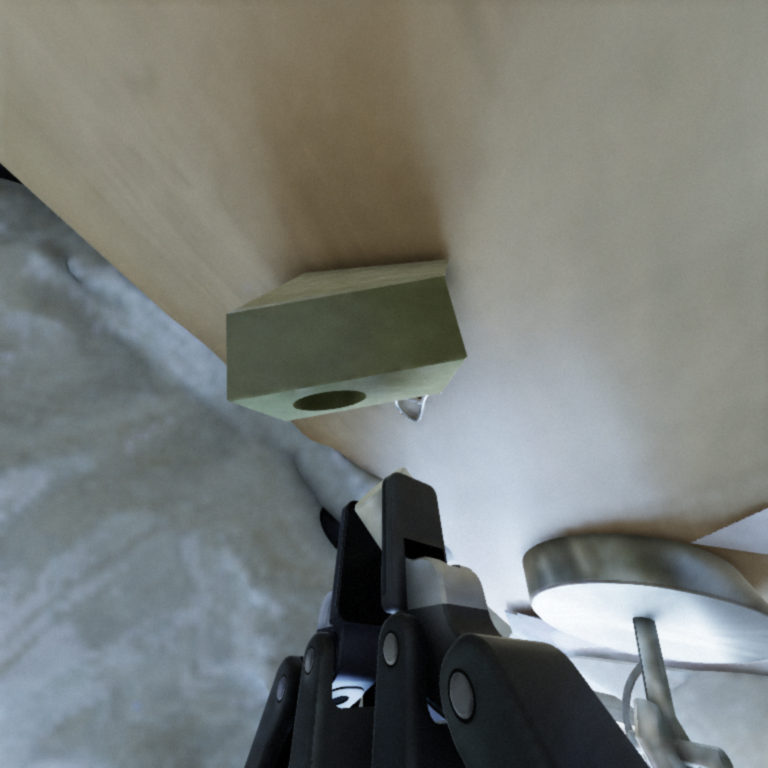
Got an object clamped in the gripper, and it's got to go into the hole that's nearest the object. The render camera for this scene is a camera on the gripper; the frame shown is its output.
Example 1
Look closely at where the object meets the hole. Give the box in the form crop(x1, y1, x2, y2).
crop(210, 330, 470, 590)
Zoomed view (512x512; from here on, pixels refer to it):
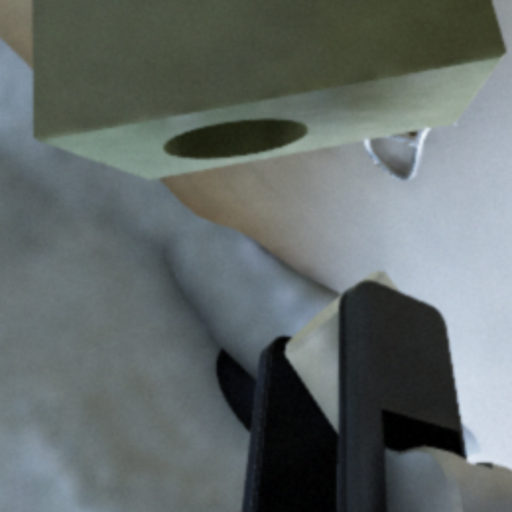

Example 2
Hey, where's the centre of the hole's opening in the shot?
(238, 140)

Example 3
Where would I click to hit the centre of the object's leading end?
(333, 307)

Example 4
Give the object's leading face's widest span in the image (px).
130

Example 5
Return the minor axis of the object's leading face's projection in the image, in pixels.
11

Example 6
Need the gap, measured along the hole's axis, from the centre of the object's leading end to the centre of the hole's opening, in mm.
38.3

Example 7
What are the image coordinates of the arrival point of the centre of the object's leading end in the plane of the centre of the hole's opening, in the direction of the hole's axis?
(304, 130)

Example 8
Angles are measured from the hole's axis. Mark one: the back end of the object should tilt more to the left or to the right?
left

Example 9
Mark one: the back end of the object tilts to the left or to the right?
right
